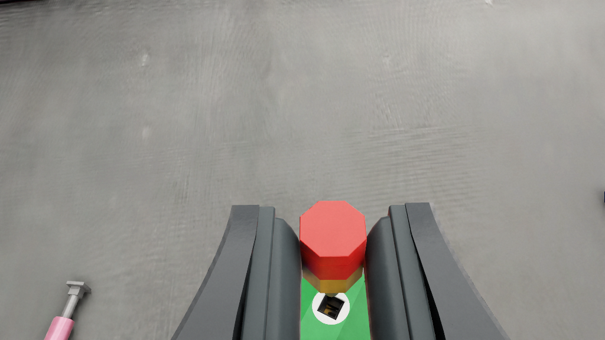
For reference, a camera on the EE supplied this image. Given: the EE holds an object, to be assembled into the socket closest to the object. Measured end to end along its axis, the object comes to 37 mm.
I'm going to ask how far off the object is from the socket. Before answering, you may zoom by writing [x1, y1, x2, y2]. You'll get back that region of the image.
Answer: [230, 190, 380, 340]
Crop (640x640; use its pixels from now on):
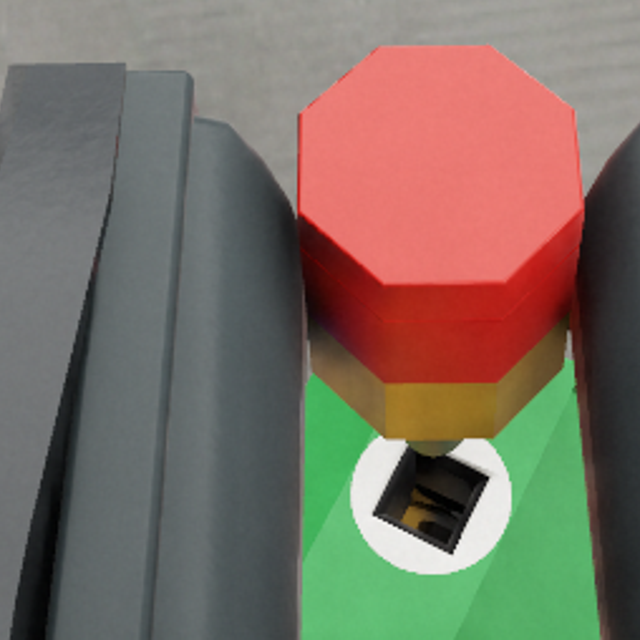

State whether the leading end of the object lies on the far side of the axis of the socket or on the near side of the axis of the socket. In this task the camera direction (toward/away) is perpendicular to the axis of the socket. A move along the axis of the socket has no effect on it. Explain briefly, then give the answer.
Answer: Leading end at (433, 434), socket at (431, 494)
Gap along the axis ≈ 20.3 mm
Pushed straight in, it lands at (434, 537)
Its miss has a component of 43.1 px to the near side
Scale that way ≈ 12.15 px/mm
Offset = 43.1 / 12.15 = 3.5 mm
Answer: Near side

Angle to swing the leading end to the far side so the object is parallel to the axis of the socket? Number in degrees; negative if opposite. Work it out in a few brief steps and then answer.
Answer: If it were straight, the object would be seen about 23° from end-on
It's seen about 24° from end-on
Its back end leans 24 - 23 = 1° to the far side, so its leading end points to the near side
Answer: 1

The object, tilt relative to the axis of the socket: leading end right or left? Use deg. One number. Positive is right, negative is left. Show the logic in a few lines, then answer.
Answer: Leading end at (433, 434)
30 mm back along its center line: (437, 221)
If it were straight, that would be at (430, 228)
The difference has a component of 6.3 px right
At about 16.87 px/mm, that's 6.3 / 16.87 = 0.4 mm
Its back end leans asin(0.4 / 30) = 1° that way, so its leading end points left
Answer: -1
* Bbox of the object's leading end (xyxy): [401, 404, 465, 464]
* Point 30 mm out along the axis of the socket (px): (429, 327)
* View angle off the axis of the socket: 21 deg
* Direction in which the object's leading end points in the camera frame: [0.04, 0.63, 0.77]
